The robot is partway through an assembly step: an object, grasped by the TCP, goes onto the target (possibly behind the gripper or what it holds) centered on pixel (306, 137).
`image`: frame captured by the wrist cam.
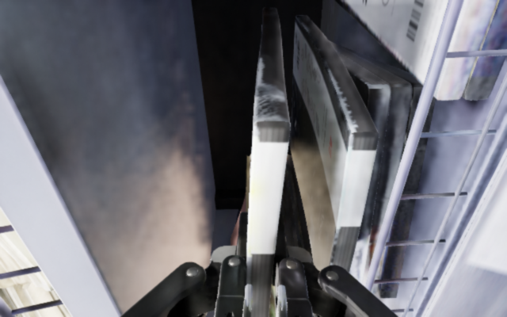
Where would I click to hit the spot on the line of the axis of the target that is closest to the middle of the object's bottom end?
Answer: [273, 138]

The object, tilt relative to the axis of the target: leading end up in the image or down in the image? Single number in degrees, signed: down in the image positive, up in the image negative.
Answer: 5

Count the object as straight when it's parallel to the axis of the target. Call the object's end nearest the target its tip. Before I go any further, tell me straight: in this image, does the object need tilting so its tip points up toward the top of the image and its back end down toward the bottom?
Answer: Yes

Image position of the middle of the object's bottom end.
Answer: [275, 145]

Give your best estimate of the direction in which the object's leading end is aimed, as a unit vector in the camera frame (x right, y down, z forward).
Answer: [1.00, 0.05, -0.02]

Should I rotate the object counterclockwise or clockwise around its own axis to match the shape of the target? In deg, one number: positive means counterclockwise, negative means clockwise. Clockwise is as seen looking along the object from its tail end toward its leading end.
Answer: 0

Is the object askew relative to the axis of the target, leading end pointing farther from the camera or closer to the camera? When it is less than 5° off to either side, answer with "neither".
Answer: neither

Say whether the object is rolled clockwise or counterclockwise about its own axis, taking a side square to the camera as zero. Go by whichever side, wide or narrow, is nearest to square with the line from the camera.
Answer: clockwise

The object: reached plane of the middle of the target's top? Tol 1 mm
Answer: no

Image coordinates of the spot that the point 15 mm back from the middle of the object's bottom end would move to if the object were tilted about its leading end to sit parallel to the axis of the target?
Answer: [254, 145]

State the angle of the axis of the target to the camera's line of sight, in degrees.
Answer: 81°

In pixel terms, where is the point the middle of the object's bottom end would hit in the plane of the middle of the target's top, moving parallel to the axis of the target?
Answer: [312, 144]

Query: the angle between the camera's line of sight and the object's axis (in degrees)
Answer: 87°

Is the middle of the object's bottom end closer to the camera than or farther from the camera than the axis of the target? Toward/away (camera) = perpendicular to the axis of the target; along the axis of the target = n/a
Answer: closer
